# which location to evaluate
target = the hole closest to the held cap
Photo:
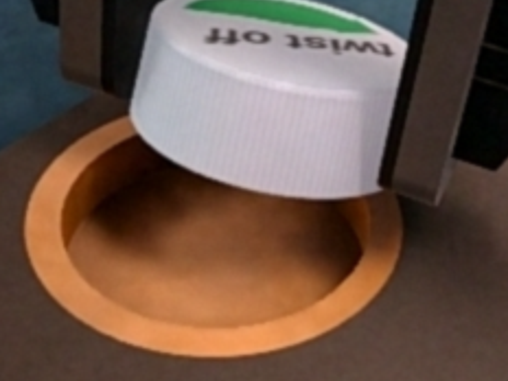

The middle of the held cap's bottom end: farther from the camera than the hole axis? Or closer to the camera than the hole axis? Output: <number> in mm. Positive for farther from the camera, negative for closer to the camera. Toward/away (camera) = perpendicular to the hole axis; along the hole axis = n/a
7
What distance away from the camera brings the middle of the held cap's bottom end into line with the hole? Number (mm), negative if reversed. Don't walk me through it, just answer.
-7
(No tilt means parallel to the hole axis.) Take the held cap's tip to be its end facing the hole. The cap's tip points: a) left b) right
a
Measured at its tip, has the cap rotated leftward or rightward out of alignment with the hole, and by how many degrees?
Leftward, 9°
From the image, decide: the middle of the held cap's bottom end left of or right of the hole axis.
Right
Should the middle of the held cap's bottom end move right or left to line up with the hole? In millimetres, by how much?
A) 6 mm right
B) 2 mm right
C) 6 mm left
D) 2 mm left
C
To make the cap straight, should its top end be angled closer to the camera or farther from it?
It should be angled closer to the camera.
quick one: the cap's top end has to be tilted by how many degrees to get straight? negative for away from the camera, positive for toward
+15°
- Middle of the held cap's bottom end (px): (271, 132)
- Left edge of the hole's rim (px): (61, 208)
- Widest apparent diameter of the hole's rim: 309 px
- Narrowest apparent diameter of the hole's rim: 207 px
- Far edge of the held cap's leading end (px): (265, 81)
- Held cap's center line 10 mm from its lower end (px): (288, 54)
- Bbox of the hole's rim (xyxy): [60, 119, 369, 328]
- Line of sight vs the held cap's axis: 67°
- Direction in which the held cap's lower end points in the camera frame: [-0.24, 0.90, 0.37]
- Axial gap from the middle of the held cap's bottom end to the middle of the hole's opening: 7 mm
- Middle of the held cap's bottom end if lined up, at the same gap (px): (219, 167)
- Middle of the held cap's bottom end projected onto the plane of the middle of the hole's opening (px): (268, 177)
